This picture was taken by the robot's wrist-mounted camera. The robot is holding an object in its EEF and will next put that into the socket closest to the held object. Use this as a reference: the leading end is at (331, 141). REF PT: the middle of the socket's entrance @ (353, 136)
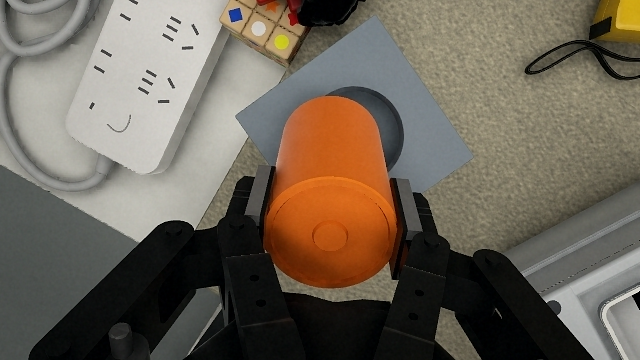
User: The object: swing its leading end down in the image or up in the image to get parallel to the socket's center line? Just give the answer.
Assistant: Down
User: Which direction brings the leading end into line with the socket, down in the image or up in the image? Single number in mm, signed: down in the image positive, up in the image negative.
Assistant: -3.1
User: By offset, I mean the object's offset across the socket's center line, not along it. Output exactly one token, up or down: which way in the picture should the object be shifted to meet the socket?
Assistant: up
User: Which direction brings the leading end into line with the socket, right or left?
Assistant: Right
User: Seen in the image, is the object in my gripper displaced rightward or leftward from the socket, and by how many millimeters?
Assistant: Leftward, 12.0 mm
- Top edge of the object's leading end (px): (331, 95)
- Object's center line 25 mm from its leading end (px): (330, 165)
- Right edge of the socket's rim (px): (404, 136)
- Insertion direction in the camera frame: [0.03, -0.07, 1.00]
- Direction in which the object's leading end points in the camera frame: [0.02, -0.49, 0.87]
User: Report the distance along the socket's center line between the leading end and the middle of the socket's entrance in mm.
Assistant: Can't tell exactly from nearly end-on: about 1 to 28 mm. A side view would settle it.
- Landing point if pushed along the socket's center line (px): (331, 142)
